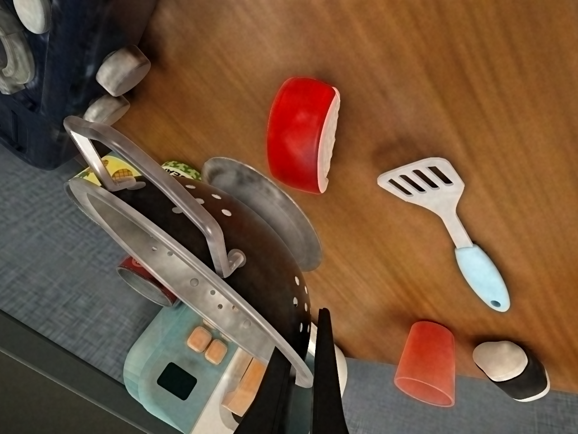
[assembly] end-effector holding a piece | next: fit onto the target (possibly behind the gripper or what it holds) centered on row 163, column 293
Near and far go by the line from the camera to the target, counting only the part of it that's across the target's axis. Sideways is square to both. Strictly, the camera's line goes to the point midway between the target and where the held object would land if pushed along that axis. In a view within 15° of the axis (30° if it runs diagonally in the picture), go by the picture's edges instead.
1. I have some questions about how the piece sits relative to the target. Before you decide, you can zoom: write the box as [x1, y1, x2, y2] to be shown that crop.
[180, 110, 400, 330]
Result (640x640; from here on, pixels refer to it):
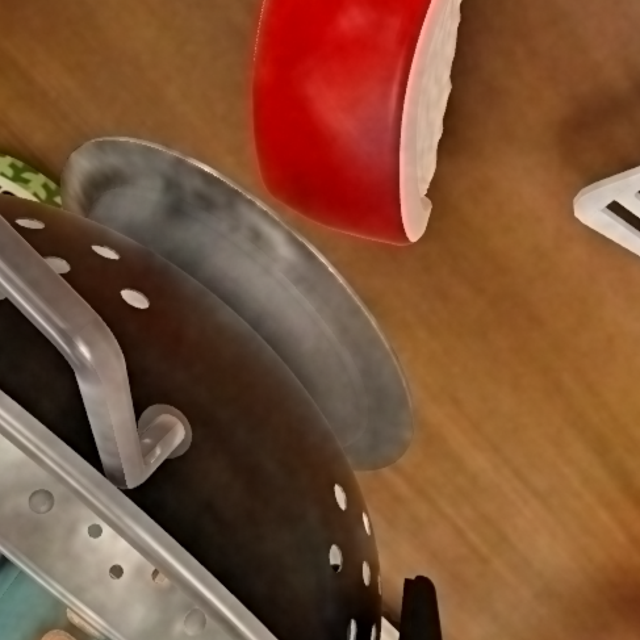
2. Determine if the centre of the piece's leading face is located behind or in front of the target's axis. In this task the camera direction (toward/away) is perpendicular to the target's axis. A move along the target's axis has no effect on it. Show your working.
Leading end at (229, 317), target at (330, 155)
Gap along the axis ≈ 34.1 mm
Pushed straight on, it lands at (331, 174)
Its miss has a component of 14.6 px away from the viewer
Scale that way ≈ 4.47 px/mm
Offset = 14.6 / 4.47 = 3.3 mm
Answer: behind
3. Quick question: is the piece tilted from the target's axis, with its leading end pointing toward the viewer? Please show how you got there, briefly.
If it were straight, the piece would be seen about 57° from end-on
It's seen about 66° from end-on
Its back end leans 66 - 57 = 9° away from the viewer, so its leading end points toward the viewer
Answer: yes
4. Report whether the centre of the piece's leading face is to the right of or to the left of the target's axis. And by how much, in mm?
2.0 mm right
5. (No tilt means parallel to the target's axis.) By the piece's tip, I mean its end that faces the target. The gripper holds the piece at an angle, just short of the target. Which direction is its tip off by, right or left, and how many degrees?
Right, 6 degrees
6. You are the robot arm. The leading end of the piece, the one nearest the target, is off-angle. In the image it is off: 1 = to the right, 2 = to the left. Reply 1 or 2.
1
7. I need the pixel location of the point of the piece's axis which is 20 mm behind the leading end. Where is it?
(133, 424)
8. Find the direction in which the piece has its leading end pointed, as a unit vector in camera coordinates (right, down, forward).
[0.57, -0.68, 0.47]
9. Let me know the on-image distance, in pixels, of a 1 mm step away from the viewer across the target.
4.6
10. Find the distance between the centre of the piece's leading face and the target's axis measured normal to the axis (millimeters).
3.8
